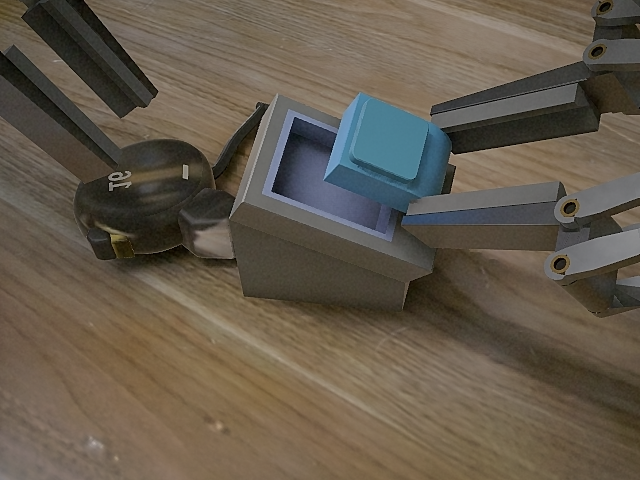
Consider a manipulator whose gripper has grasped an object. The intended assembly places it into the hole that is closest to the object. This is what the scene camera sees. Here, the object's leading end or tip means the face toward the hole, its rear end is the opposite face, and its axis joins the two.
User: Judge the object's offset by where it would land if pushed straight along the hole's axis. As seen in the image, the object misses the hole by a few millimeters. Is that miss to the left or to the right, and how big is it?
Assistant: To the right, 18.3 mm
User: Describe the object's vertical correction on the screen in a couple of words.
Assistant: Move it down
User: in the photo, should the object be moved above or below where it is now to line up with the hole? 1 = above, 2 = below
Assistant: 2
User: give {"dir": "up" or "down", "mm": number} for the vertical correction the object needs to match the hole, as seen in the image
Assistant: {"dir": "down", "mm": 3.4}
